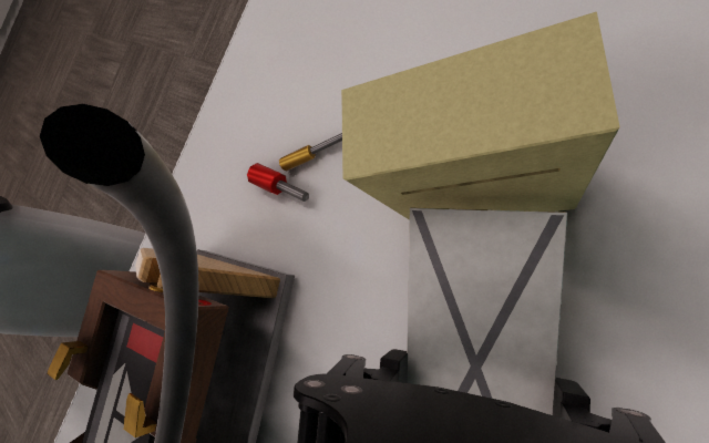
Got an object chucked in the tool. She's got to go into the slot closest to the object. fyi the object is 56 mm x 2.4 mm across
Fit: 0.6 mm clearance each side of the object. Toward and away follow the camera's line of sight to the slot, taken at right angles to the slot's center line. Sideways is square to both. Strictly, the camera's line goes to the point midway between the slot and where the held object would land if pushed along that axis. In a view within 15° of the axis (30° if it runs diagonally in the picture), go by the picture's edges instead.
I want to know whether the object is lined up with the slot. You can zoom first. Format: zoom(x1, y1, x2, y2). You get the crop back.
zoom(289, 23, 709, 443)
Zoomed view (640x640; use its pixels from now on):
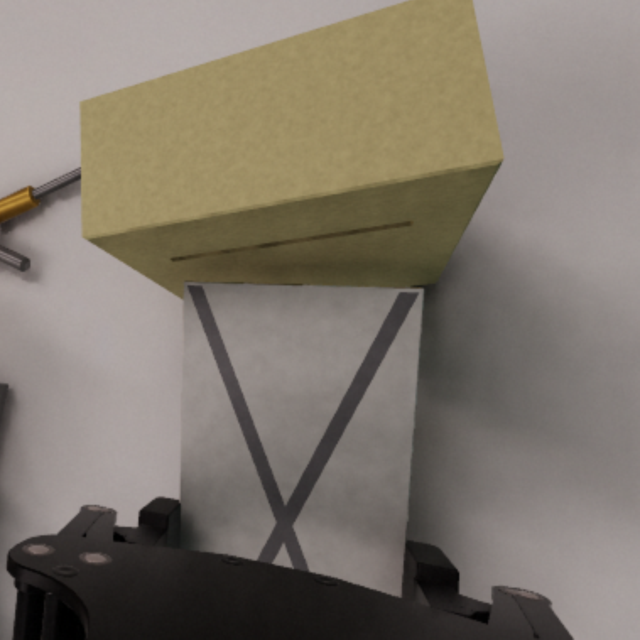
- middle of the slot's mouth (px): (281, 243)
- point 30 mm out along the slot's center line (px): (293, 364)
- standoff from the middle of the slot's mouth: 9.8 mm
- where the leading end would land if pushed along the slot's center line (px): (291, 247)
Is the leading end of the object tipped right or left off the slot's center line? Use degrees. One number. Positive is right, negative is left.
8
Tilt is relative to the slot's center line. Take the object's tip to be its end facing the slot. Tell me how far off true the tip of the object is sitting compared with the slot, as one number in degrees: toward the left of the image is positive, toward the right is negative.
-8°
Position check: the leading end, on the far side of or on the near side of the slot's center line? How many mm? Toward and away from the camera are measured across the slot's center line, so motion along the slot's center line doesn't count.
far side, 4.4 mm
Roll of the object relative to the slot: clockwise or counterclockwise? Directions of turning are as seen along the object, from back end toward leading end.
clockwise
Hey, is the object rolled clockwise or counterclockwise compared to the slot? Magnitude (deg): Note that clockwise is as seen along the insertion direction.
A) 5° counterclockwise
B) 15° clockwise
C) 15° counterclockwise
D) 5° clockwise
D
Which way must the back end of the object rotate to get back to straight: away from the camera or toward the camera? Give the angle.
Toward the camera, 18°
